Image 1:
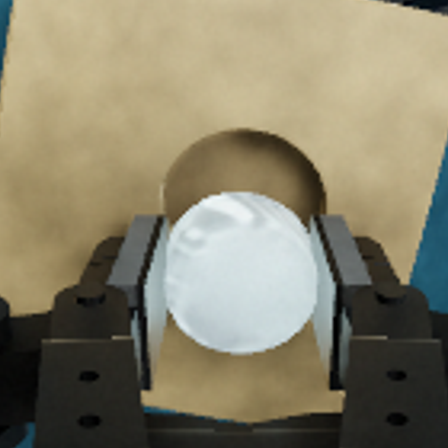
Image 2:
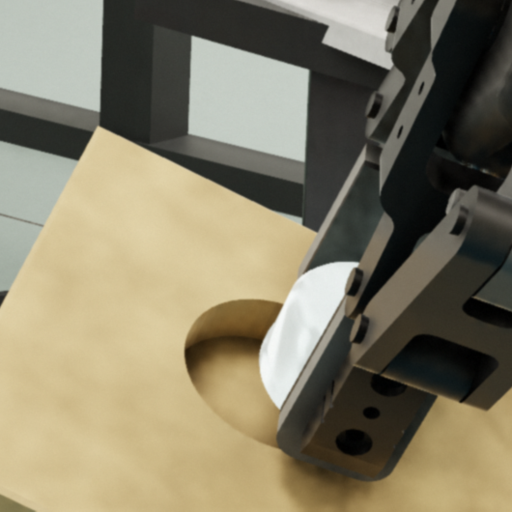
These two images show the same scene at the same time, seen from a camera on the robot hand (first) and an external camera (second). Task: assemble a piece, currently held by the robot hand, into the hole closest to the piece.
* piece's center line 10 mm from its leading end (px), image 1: [239, 278]

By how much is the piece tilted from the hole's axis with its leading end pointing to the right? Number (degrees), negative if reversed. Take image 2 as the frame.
0
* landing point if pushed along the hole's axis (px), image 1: [239, 253]
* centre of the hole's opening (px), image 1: [242, 210]
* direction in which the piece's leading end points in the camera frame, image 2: [-0.38, 0.68, 0.63]
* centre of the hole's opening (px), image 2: [281, 375]
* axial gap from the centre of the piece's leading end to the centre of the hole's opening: 3.2 mm

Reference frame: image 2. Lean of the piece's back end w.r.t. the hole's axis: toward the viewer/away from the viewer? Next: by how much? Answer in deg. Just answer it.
0°

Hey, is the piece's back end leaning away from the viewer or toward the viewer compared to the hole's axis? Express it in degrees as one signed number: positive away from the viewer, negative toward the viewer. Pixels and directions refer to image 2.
0
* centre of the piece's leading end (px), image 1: [239, 259]

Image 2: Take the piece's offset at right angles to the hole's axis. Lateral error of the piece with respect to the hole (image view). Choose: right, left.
Right

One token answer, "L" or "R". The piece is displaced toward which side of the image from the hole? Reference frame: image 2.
R
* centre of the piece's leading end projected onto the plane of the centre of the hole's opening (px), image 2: [333, 395]
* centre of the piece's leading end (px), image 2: [339, 384]
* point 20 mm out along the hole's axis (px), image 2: [320, 301]
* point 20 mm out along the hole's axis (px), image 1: [243, 244]
